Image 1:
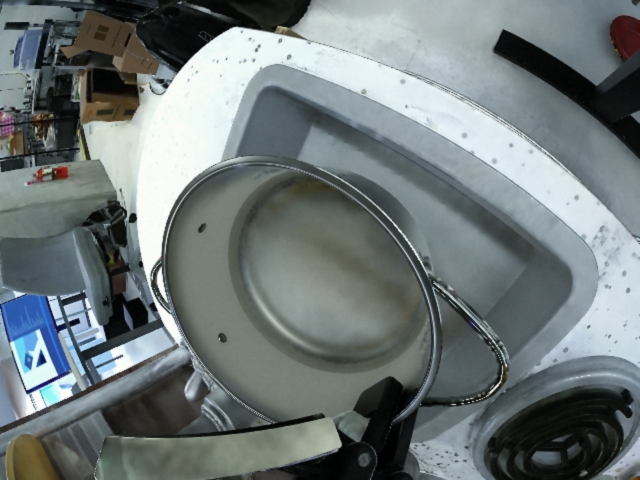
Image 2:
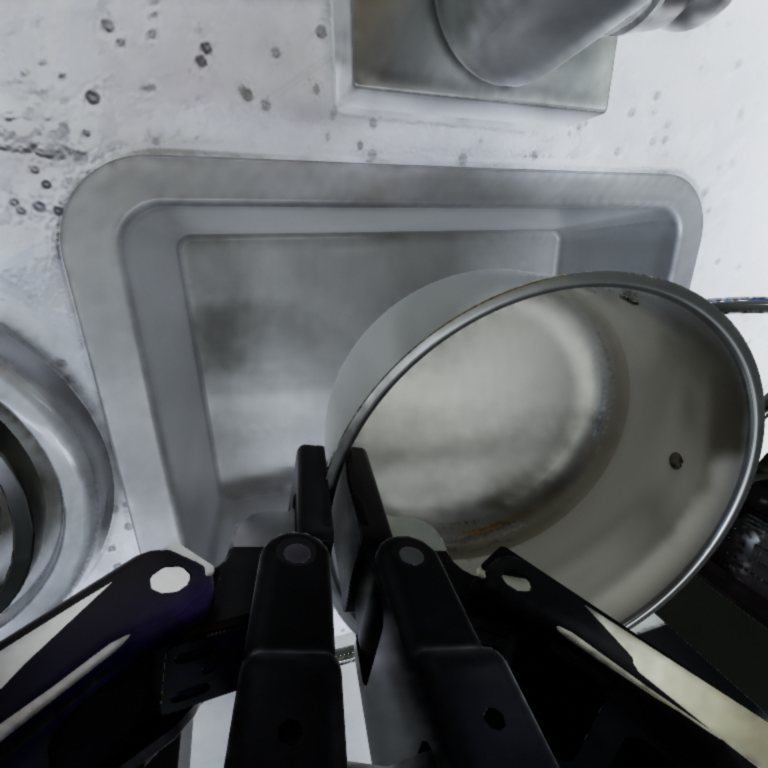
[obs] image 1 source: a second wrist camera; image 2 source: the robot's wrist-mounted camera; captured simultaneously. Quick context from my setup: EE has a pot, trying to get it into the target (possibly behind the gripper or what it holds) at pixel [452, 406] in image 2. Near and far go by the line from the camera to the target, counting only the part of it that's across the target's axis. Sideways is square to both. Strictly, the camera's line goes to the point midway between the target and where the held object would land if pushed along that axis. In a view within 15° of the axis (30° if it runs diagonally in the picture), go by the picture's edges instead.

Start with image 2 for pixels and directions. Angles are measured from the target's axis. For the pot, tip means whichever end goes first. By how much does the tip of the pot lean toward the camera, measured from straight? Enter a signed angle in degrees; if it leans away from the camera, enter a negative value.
-4.9°
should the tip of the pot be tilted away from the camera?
no
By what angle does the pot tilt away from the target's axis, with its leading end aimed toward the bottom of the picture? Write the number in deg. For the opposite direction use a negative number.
-6.7
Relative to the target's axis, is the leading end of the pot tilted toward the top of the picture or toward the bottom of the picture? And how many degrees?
6.7° up
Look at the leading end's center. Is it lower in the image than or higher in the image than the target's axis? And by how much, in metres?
0.001 m higher
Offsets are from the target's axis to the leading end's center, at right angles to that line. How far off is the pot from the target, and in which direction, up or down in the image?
1 mm up
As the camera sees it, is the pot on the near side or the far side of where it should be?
the far side
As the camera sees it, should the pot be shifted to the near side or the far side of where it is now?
the near side
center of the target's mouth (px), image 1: (339, 269)
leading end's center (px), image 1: (326, 273)
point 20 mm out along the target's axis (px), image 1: (322, 280)
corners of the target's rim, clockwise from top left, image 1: (261, 79), (583, 281), (405, 435), (206, 256)
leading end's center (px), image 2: (470, 416)
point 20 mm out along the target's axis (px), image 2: (476, 425)
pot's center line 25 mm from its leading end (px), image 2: (496, 447)
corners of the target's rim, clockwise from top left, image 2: (109, 203), (687, 207), (622, 506), (198, 620)
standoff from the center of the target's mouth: 0.012 m
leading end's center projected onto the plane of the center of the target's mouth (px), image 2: (455, 405)
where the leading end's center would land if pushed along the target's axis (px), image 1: (337, 267)
